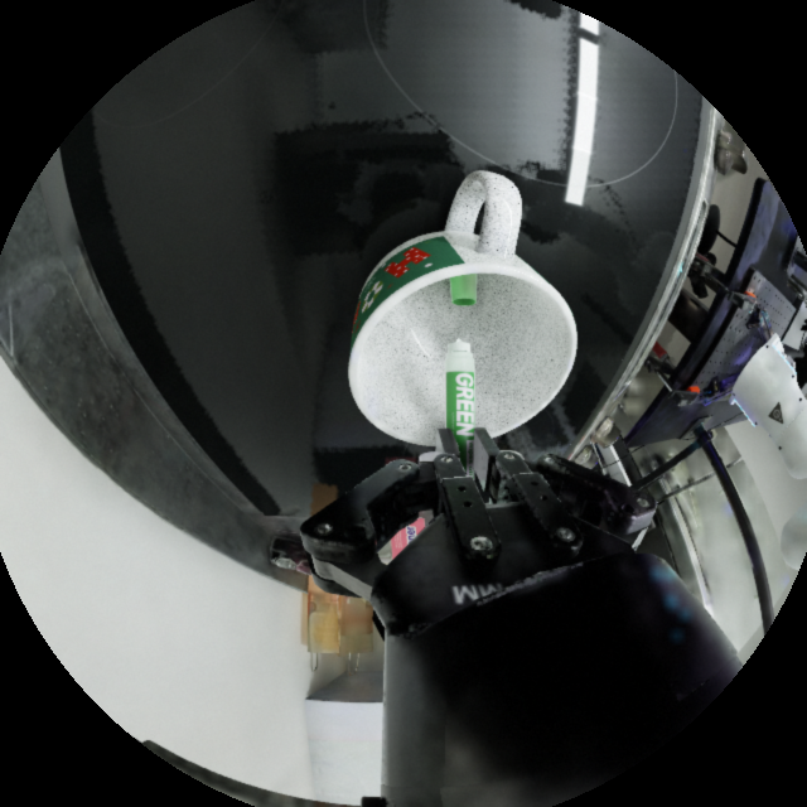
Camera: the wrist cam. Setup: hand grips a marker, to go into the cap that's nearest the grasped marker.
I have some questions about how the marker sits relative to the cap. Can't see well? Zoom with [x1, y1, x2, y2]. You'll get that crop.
[370, 250, 530, 410]
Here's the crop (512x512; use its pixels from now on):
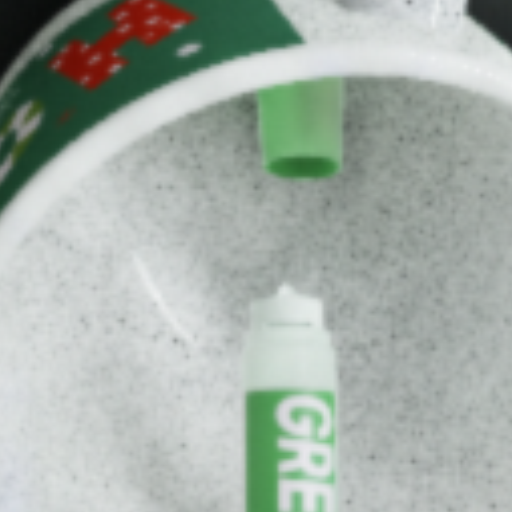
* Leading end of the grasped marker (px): [285, 284]
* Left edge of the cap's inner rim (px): [266, 167]
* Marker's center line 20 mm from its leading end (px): [288, 389]
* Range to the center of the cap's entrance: 19.2 cm
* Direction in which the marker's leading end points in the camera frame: [0.00, -1.00, 0.02]
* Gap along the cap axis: 24.9 mm
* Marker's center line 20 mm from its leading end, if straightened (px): [286, 389]
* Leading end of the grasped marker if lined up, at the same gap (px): [305, 289]
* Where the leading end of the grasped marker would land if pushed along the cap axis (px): [283, 160]

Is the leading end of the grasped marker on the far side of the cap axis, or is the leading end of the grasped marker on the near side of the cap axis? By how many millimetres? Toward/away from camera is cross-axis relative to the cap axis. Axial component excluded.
Hard to tell from this view: somewhere between 12.0 mm to the near side and 1.0 mm to the near side. A closer look or another angle would help.
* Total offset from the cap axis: 5.4 mm
